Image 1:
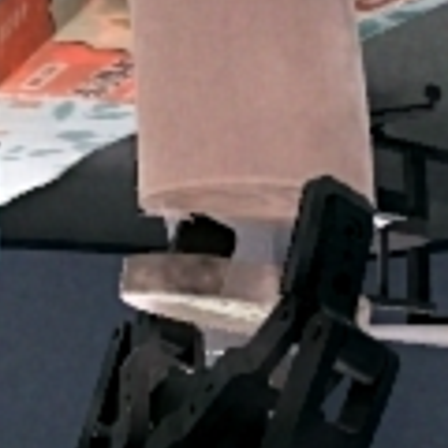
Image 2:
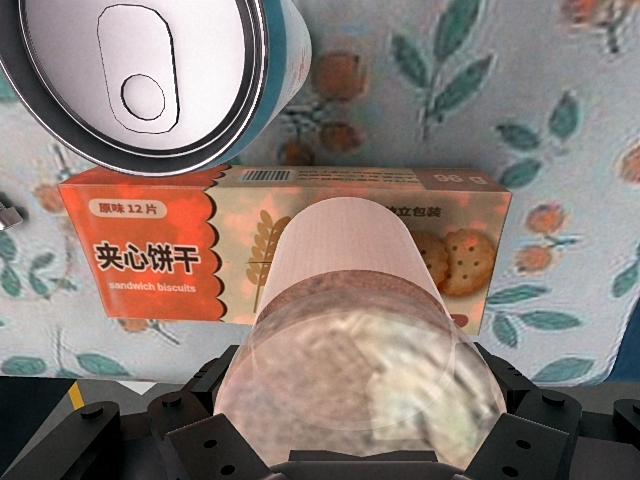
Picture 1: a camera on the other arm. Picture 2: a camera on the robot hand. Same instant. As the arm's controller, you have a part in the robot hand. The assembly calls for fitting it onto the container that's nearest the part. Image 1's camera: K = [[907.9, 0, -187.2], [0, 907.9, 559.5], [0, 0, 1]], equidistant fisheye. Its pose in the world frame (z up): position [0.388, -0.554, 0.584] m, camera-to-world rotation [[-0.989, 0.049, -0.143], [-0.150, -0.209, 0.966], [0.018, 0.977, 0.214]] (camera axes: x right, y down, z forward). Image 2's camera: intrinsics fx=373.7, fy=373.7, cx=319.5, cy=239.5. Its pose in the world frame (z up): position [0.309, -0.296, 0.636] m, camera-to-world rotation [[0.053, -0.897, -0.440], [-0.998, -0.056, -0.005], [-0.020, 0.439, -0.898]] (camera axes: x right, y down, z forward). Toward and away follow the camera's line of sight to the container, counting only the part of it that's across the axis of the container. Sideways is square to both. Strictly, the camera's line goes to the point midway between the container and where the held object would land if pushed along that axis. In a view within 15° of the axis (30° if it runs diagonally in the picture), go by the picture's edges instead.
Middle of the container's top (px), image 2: [352, 355]
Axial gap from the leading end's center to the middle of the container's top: 27.5 mm
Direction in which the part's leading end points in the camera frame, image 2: [0.04, -0.30, 0.95]
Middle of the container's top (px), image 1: [256, 200]
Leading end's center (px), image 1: [247, 283]
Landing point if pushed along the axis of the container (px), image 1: [245, 198]
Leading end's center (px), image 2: [355, 409]

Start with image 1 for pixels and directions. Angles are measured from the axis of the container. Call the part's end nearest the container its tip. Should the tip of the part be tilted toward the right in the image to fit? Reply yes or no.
no

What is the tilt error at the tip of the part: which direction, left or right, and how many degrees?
Right, 8°

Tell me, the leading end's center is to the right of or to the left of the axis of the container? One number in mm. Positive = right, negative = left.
-3.8

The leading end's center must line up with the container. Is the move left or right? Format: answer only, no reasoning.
Right
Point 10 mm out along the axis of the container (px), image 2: [353, 375]
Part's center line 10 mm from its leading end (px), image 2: [357, 435]
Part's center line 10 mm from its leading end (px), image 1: [243, 314]
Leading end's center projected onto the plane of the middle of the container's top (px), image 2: [350, 346]
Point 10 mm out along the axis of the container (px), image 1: [258, 230]
